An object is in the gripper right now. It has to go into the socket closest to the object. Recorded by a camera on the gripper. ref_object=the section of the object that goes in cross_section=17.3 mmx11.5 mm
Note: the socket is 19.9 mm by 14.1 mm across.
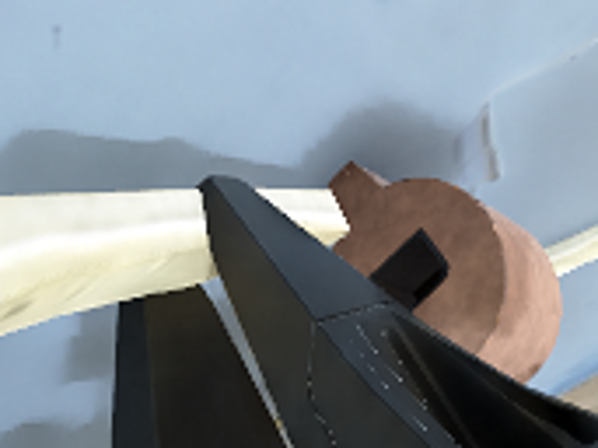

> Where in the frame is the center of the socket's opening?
(407, 276)
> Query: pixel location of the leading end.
(317, 226)
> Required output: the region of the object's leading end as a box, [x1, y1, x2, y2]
[282, 188, 354, 263]
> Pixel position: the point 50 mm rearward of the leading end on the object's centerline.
(197, 243)
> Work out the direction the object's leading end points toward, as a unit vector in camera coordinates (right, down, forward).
[0.42, 0.13, 0.90]
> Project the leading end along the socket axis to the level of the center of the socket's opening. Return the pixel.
(393, 257)
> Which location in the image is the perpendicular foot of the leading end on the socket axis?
(331, 247)
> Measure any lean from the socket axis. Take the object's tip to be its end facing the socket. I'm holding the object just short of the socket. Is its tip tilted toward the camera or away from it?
Away from the camera.
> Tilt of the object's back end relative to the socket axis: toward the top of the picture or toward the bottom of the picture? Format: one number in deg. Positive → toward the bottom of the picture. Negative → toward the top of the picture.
12.7
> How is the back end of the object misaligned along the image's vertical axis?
Tilted down
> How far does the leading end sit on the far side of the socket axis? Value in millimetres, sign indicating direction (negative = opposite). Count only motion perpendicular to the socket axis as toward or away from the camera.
6.5
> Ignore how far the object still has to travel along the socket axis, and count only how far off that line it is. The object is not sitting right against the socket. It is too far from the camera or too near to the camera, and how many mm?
Too far from the camera, by 6.5 mm.
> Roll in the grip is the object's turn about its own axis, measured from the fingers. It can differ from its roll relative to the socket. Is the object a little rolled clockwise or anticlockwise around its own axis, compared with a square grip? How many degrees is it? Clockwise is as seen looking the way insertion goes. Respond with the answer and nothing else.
Clockwise, 6.7°
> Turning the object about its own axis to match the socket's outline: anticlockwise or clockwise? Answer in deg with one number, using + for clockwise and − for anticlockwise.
-11.7
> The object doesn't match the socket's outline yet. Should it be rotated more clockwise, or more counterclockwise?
It should be rotated more counterclockwise.
